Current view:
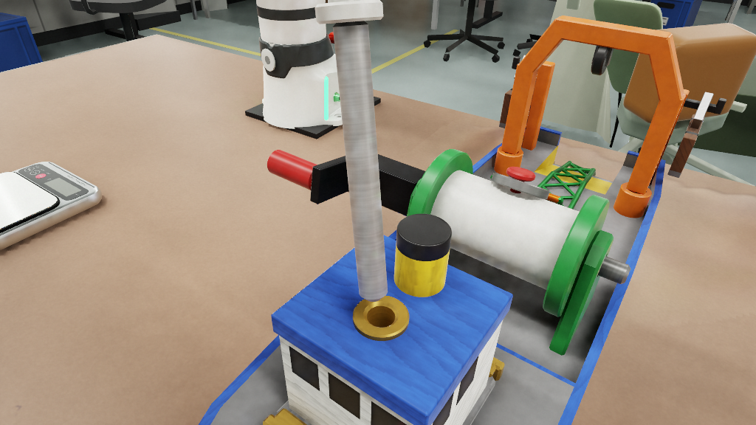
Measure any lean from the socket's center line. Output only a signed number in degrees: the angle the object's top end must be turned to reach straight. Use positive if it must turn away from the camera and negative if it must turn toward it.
-13
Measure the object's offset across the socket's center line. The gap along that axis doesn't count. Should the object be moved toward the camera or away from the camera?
away from the camera
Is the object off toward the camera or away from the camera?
toward the camera
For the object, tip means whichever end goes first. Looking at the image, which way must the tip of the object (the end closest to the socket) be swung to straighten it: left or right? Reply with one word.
left
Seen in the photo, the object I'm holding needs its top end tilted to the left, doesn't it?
No
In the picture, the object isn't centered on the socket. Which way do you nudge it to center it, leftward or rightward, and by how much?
Rightward, 2.2 mm
